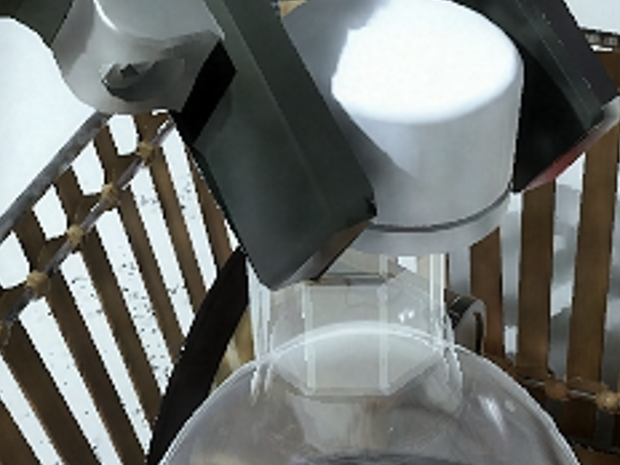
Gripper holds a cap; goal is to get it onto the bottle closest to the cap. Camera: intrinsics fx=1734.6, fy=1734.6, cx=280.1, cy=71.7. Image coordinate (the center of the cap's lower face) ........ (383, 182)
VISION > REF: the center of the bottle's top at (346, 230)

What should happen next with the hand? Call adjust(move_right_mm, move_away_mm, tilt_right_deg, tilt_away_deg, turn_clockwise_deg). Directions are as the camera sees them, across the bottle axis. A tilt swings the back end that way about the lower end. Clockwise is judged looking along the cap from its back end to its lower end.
adjust(-4.9, -0.8, -7, -2, 0)

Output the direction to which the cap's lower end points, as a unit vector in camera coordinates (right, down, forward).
[-0.07, 0.85, 0.52]

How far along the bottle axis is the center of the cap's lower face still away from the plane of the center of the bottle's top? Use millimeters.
7 mm

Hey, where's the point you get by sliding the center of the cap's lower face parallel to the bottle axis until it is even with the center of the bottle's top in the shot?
(384, 224)

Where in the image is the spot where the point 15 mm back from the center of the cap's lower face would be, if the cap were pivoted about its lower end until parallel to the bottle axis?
(380, 82)
